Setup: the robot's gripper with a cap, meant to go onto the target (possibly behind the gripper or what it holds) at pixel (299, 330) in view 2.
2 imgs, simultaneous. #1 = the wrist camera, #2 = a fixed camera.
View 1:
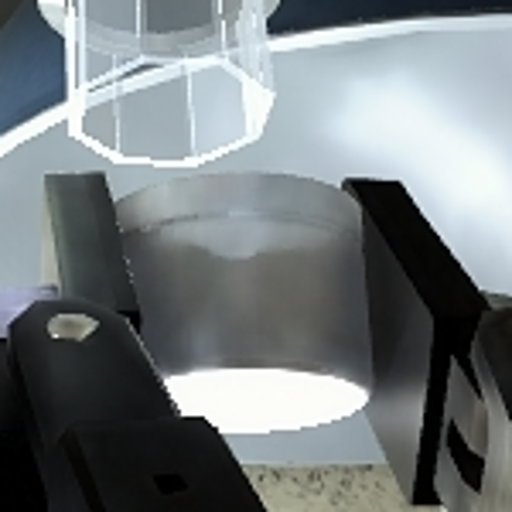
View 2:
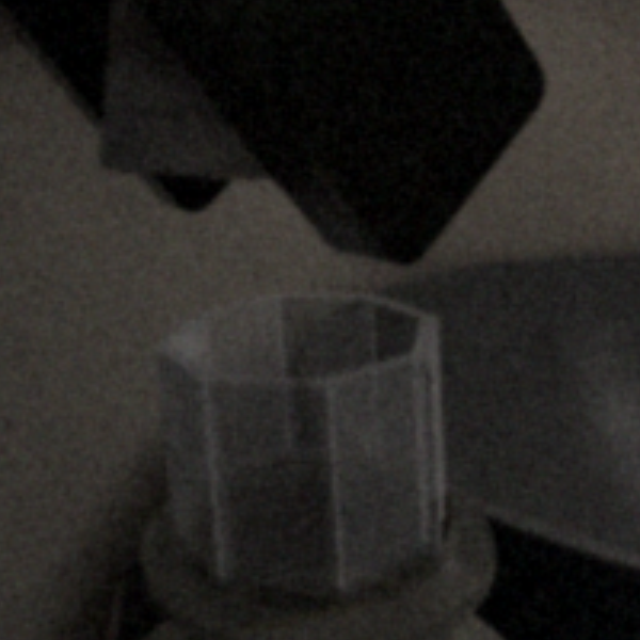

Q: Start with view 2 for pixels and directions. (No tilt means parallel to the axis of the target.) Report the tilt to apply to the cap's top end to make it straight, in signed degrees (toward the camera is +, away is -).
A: +4°
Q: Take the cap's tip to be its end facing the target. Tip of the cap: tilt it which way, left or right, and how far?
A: 5° to the right
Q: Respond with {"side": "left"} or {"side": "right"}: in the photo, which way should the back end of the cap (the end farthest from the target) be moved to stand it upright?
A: {"side": "left"}
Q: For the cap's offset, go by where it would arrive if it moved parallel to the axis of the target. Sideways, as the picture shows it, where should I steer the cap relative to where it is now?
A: Further right
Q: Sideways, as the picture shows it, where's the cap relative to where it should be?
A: Too far left
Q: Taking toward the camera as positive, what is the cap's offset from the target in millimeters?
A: -5.8 mm
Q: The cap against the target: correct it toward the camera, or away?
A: toward the camera
